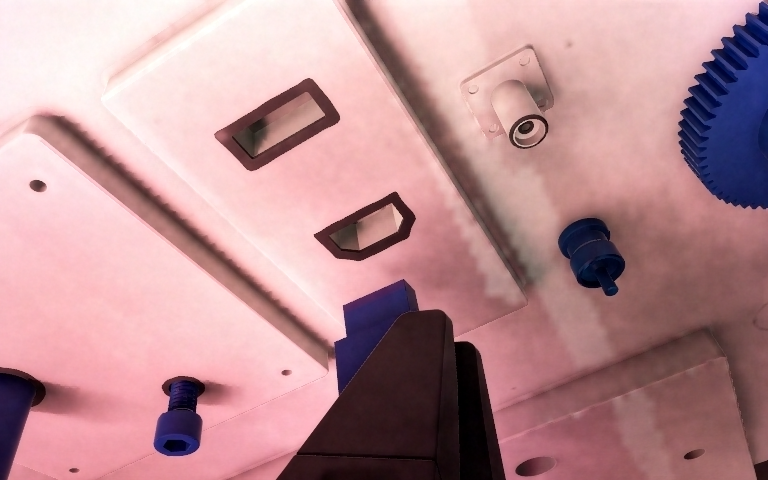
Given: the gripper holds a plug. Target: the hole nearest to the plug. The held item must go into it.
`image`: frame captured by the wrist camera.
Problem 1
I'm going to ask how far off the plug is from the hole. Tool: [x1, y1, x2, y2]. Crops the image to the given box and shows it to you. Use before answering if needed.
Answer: [310, 170, 500, 360]
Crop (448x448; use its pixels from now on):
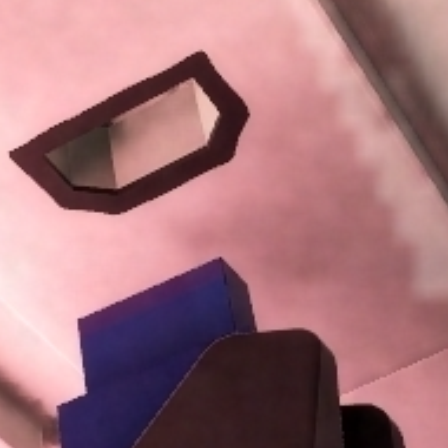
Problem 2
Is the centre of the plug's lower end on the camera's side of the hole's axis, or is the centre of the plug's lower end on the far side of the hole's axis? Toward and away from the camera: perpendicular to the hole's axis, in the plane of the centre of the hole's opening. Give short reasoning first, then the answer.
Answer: Leading end at (166, 306), hole at (139, 146)
Gap along the axis ≈ 15.6 mm
Pushed straight in, it lands at (148, 200)
Its miss has a component of 54.7 px away from the camera
Scale that way ≈ 6.6 px/mm
Offset = 54.7 / 6.6 = 8.3 mm
Answer: Far side
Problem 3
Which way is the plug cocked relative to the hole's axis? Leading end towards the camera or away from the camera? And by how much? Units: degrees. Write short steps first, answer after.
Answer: If it were straight, the plug would be seen about 50° from end-on
It's seen about 55° from end-on
Its rear end leans 55 - 50 = 5° away from the camera, so its leading end points towards the camera
Answer: Towards, 5°
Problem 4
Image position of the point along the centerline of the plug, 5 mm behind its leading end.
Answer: (173, 347)
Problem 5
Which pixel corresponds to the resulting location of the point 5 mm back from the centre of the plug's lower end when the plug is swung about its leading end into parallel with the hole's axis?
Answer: (173, 344)
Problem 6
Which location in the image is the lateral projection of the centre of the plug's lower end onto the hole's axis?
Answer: (158, 252)
